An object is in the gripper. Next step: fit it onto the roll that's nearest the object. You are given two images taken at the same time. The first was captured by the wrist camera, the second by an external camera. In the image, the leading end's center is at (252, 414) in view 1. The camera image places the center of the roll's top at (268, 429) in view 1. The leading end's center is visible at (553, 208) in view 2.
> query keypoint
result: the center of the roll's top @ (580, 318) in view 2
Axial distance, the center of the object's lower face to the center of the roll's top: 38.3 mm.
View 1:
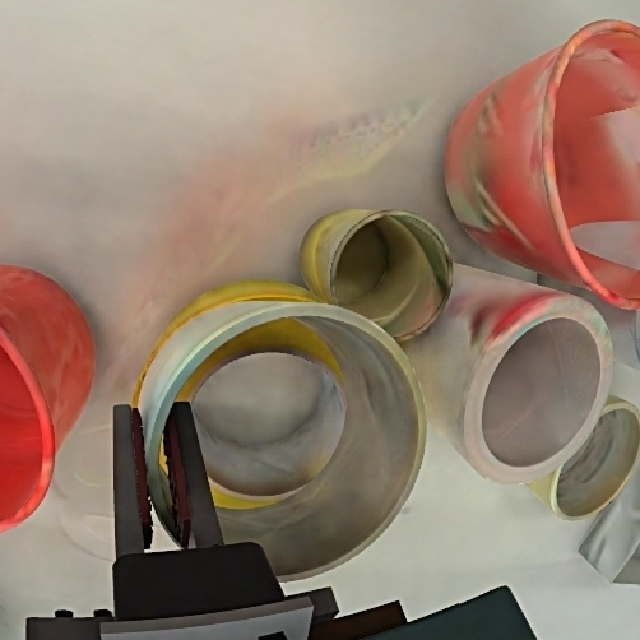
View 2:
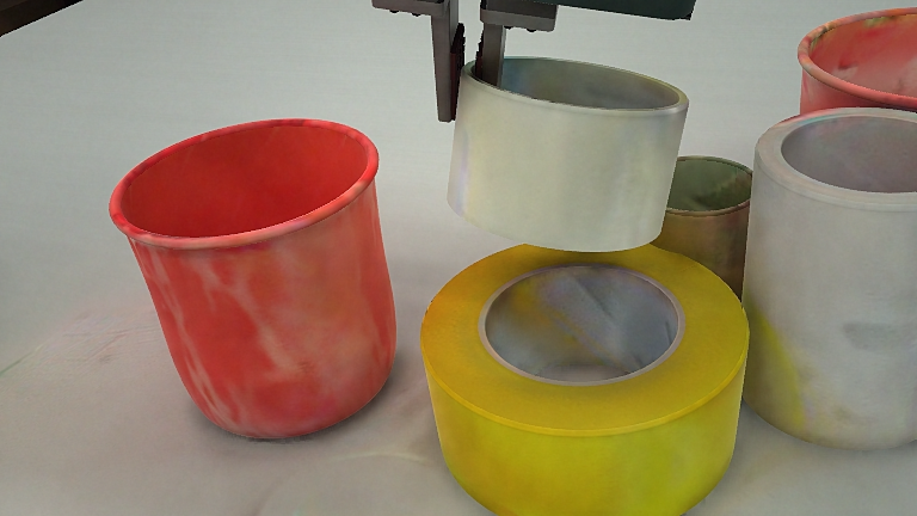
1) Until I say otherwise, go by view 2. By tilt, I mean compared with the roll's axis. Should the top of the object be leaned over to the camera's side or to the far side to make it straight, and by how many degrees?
To the camera's side, 10 degrees.
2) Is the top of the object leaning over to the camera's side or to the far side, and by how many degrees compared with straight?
To the far side, 10 degrees.
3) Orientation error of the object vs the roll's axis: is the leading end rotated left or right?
Left
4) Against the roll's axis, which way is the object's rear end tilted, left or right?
Right
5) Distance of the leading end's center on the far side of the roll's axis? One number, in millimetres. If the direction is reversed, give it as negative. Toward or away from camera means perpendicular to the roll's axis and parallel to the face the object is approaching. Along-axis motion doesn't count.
26.9
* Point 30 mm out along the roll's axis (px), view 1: (275, 459)
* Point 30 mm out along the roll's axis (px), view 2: (577, 258)
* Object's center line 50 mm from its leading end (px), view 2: (572, 91)
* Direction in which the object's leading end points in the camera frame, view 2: [-0.11, 0.91, 0.40]
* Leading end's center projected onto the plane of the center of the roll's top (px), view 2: (557, 283)
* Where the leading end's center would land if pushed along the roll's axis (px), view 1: (245, 381)
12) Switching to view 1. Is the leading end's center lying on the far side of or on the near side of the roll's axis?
Near side
